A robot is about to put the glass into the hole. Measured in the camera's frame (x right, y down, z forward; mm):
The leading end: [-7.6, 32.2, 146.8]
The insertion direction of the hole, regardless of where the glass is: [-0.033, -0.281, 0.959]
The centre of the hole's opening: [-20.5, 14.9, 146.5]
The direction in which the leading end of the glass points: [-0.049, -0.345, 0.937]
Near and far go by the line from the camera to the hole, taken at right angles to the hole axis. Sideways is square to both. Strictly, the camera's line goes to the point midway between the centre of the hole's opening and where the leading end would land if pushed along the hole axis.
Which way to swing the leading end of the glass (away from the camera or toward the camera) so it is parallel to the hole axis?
away

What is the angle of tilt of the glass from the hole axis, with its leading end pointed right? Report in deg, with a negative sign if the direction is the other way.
-2

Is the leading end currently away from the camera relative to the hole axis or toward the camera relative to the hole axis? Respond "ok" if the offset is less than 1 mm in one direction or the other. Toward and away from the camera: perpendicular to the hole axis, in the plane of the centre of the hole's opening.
away

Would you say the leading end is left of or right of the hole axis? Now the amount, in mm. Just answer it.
right, 15.1 mm
